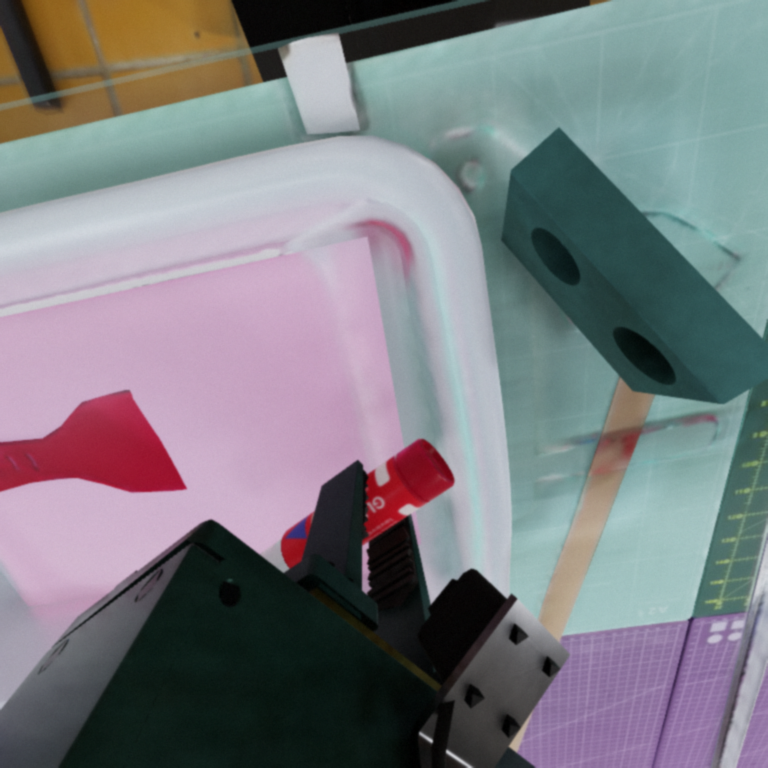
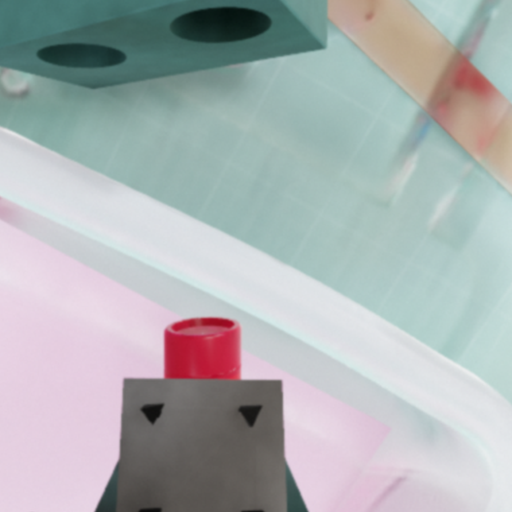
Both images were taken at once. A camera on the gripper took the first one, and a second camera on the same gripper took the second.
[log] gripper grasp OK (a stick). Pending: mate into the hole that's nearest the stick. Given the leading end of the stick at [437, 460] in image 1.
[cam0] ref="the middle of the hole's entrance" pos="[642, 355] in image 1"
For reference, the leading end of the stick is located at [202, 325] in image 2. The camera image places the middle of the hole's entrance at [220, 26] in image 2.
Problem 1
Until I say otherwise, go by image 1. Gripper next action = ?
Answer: Swing the stick's back end 2° up in the image and 3° away from the camera, pivoting on its leading end. Shift the stick 11.8 mm down in the image and 1.3 mm toward the camera. Then slide it straight in.
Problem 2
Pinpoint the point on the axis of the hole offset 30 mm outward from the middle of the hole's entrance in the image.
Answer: [574, 400]
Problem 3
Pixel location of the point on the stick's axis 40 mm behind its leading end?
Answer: [375, 507]
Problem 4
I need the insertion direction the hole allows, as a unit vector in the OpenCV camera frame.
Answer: [0.76, -0.61, -0.25]
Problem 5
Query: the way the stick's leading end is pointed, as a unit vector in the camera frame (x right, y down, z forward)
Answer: [0.75, -0.63, -0.19]
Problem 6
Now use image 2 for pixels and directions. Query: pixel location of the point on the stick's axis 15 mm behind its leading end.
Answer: [204, 366]
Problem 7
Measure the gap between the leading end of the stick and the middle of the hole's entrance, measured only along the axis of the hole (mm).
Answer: 93.5 mm
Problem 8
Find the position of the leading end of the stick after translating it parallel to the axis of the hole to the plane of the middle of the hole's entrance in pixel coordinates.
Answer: [191, 37]
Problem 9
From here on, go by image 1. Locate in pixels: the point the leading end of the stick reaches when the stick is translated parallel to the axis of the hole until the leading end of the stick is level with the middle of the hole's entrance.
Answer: [619, 334]
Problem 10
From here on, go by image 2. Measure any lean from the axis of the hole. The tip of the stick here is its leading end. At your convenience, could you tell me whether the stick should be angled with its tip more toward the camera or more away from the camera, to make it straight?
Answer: Toward
